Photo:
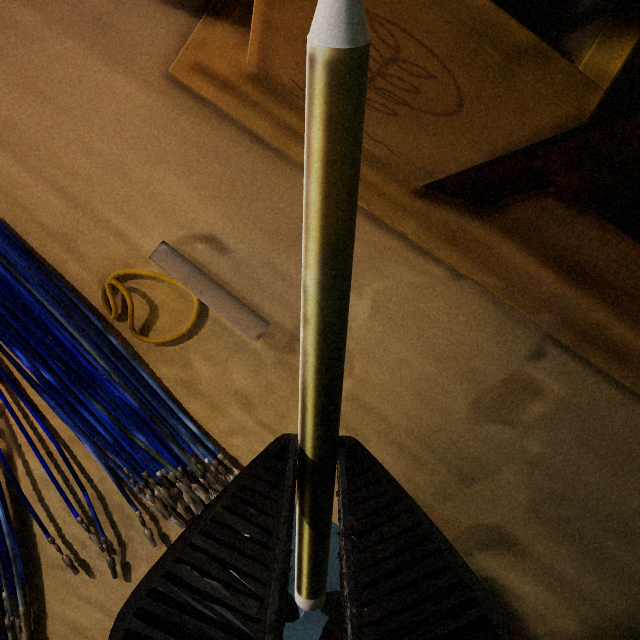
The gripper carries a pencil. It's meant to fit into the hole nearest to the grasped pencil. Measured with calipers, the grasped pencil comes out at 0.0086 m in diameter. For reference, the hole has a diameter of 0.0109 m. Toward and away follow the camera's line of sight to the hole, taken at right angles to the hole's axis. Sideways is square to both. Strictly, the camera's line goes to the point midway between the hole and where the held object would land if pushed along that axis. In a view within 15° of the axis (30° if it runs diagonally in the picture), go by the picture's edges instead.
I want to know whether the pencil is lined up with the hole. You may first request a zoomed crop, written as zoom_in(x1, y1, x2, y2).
zoom_in(250, 510, 380, 640)
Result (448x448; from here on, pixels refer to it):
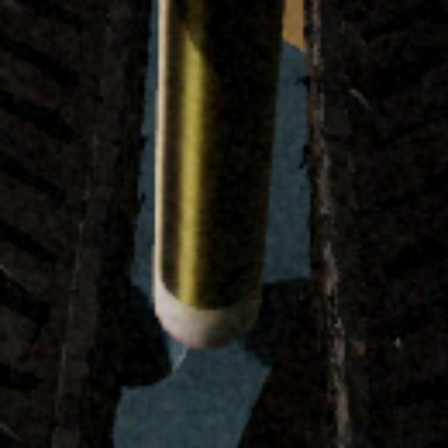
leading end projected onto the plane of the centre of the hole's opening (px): [190, 333]
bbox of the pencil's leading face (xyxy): [154, 252, 259, 354]
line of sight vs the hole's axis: 32 degrees
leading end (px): [207, 302]
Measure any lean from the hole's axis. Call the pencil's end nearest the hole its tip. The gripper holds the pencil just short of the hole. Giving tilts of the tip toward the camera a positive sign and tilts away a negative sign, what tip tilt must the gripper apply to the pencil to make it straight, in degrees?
+8°
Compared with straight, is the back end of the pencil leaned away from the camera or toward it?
Toward the camera
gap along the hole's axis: 5 mm
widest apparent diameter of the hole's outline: 136 px
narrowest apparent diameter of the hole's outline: 120 px
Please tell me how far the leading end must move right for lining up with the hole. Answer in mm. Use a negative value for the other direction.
-5
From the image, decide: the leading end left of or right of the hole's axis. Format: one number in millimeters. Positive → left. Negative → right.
-5
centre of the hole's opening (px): [125, 322]
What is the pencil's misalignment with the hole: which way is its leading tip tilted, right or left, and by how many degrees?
Right, 12 degrees
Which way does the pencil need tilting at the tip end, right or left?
Left
